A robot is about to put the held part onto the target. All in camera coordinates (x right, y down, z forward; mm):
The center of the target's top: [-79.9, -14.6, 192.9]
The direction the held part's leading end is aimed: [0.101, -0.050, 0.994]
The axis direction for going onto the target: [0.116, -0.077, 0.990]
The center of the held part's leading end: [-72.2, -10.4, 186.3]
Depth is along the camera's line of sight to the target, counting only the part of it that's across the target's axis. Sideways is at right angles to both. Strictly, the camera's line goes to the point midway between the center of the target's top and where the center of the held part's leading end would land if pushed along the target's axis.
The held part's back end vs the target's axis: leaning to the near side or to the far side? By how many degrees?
near side, 1°

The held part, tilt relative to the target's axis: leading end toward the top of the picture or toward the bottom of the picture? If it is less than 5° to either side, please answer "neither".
neither

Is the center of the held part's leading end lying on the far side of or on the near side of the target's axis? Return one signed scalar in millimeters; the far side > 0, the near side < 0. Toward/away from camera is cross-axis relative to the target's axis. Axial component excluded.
-8.4

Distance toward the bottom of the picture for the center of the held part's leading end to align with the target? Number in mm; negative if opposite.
-3.8
